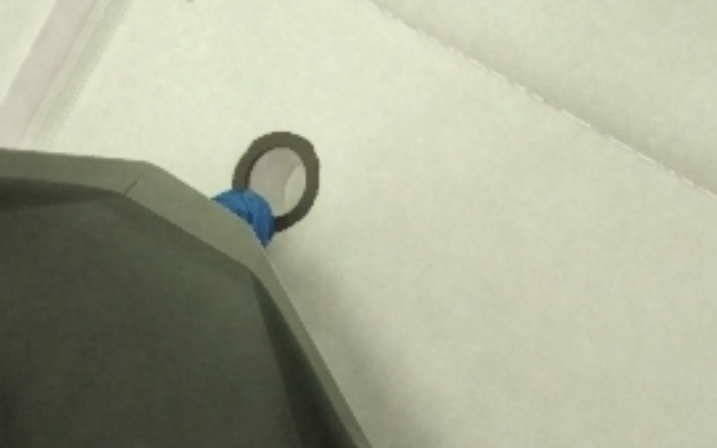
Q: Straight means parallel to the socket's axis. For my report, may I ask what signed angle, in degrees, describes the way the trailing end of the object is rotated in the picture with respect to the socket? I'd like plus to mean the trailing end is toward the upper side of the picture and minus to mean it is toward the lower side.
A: -14°
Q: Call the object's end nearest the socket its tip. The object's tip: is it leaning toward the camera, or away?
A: away
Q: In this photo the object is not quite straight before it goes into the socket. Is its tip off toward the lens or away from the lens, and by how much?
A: Away from the lens, 19°
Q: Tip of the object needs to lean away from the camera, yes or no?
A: No
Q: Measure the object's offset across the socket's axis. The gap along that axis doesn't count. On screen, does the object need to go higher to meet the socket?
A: Yes
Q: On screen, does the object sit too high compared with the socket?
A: No
